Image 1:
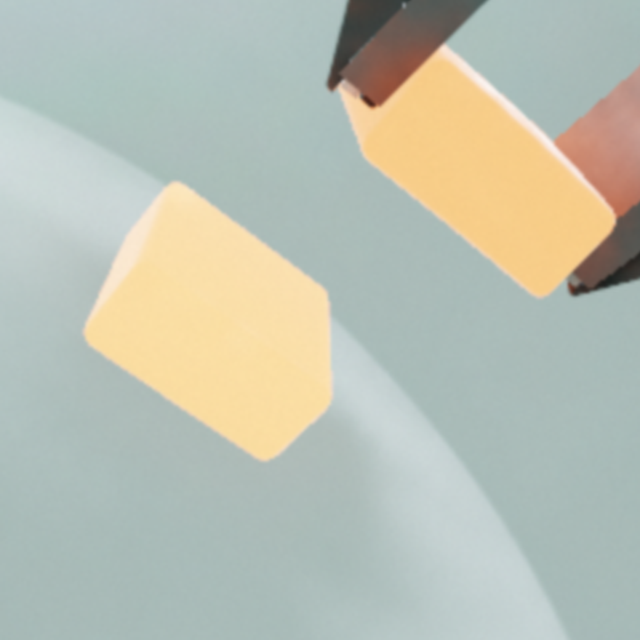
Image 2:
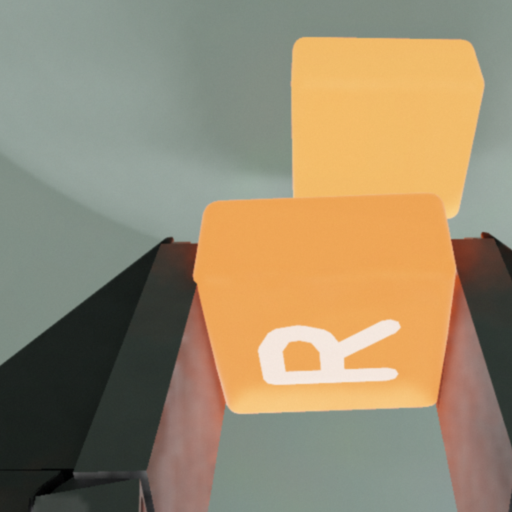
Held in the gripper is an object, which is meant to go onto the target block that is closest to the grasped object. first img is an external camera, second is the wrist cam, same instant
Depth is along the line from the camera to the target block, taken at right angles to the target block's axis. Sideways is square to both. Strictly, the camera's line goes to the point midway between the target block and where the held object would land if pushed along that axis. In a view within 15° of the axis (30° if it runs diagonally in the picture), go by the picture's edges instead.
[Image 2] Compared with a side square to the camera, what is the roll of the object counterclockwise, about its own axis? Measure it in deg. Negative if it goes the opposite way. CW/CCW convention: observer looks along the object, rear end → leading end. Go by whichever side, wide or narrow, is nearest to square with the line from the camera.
2

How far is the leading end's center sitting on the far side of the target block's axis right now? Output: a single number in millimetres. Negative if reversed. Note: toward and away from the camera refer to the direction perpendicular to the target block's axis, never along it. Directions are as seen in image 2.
-1.1

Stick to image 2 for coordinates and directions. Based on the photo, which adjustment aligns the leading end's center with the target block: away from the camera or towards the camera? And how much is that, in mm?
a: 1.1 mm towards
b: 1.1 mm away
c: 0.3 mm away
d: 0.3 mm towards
b

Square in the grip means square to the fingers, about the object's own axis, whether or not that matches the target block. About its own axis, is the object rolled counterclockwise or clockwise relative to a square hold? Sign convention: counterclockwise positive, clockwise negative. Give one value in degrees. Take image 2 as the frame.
2

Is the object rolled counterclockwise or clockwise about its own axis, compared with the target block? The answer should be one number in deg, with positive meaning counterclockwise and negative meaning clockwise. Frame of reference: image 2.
4

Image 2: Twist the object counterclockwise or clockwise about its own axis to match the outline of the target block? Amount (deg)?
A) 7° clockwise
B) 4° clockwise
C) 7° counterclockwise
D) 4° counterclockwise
B
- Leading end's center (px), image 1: (431, 185)
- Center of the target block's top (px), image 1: (250, 278)
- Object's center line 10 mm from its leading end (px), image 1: (482, 128)
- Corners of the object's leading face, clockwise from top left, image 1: (330, 81), (483, 206), (542, 308), (356, 156)
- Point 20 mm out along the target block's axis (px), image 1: (345, 172)
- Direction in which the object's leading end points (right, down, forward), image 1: [-0.59, 0.69, 0.43]
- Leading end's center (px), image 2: (327, 269)
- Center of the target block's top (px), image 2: (382, 157)
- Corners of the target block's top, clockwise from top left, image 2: (291, 79), (487, 82), (458, 222), (294, 221)
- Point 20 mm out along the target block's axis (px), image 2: (392, 241)
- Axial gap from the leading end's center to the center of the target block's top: 25.9 mm
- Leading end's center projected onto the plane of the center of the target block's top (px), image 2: (326, 156)
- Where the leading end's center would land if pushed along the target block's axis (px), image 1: (304, 319)
